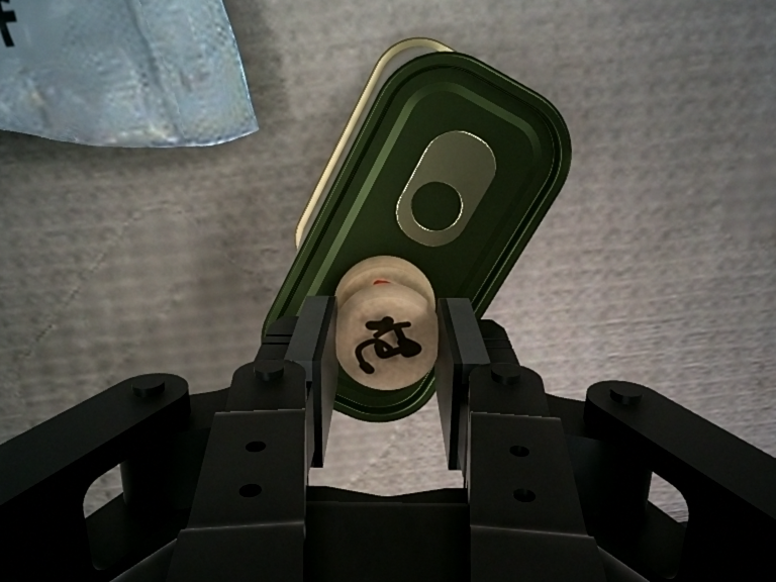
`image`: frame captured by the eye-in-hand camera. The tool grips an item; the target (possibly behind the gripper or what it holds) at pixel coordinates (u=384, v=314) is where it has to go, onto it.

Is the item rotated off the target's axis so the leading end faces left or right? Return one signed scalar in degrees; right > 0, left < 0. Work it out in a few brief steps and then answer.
Leading end at (387, 327)
10 mm back along its center line: (387, 346)
If it were straight, that would be at (388, 345)
The difference has a component of 1.1 px left
At about 4.48 px/mm, that's 1.1 / 4.48 = 0.2 mm
Its tail end leans asin(0.2 / 10) = 1° that way, so its leading end points right
So: 1
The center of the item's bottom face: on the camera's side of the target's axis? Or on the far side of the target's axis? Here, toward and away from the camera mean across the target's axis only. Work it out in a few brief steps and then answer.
Leading end at (387, 327), target at (384, 314)
Gap along the axis ≈ 2.7 mm
Pushed straight on, it lands at (386, 322)
Its miss has a component of 8.1 px away from the camera
Scale that way ≈ 3.81 px/mm
Offset = 8.1 / 3.81 = 2.1 mm
So: far side
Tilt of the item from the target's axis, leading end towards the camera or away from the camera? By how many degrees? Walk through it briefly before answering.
If it were straight, the item would be seen about 25° from end-on
It's seen about 26° from end-on
Its tail end leans 26 - 25 = 1° away from the camera, so its leading end points towards the camera
So: towards, 1°
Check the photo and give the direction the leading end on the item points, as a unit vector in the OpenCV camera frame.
[0.00, -0.39, 0.92]
